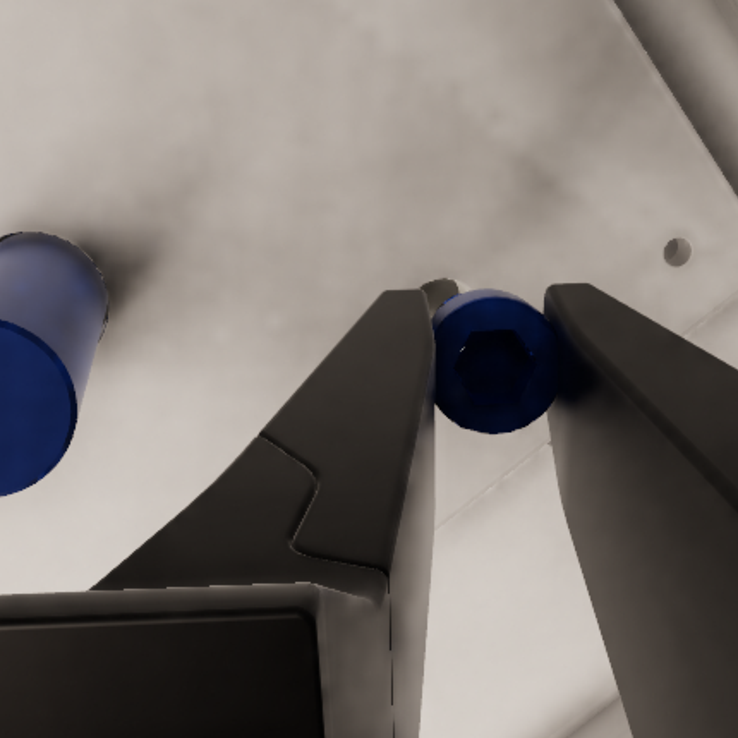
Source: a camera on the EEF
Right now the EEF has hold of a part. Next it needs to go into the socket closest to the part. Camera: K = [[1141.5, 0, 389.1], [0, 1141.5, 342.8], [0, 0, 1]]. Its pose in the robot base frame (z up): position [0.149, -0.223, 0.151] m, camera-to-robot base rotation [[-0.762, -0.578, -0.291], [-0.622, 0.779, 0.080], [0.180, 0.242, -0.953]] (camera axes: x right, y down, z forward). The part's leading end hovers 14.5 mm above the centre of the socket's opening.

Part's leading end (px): (466, 327)
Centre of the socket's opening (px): (442, 313)
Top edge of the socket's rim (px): (443, 278)
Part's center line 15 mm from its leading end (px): (480, 346)
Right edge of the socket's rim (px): (477, 312)
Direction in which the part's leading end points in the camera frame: [-0.02, -0.14, 0.99]
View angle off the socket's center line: 18.2°
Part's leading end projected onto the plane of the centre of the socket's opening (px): (438, 301)
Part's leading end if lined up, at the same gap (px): (471, 341)
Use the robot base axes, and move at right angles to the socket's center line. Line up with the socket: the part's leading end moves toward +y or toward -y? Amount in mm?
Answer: 1 mm +y
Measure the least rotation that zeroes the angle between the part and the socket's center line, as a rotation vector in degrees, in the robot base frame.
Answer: [1, -11, 0]
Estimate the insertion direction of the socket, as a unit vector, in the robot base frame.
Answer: [0.00, 0.00, -1.00]
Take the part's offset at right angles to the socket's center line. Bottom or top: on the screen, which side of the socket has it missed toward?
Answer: top
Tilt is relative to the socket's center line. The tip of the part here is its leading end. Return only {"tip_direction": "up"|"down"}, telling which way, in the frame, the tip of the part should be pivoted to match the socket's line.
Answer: {"tip_direction": "up"}
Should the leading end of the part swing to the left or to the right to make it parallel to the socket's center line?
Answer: Left
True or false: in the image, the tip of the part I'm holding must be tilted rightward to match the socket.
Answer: False
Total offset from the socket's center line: 2 mm
